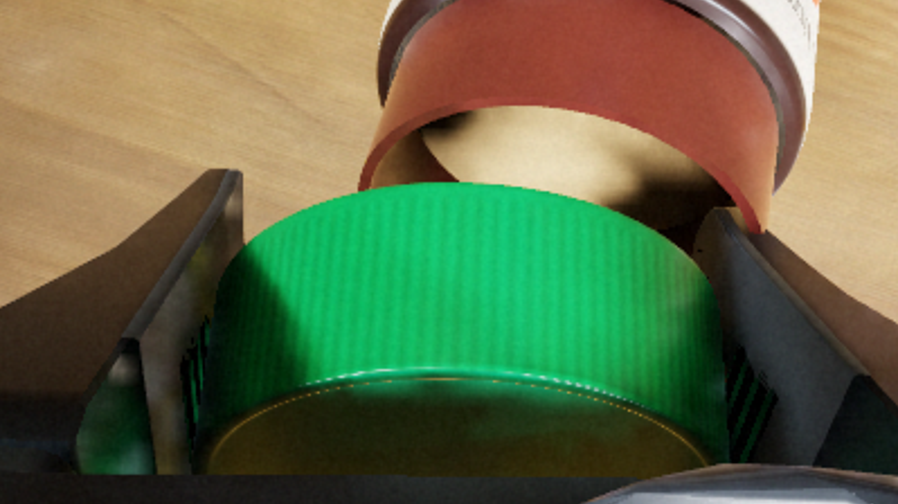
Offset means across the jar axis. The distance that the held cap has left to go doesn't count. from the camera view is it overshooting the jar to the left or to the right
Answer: to the left
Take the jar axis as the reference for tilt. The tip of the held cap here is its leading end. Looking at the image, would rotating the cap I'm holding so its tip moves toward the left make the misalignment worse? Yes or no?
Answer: Yes
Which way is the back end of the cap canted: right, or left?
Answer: It's canted right.
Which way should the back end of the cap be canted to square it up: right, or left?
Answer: It should be canted left.
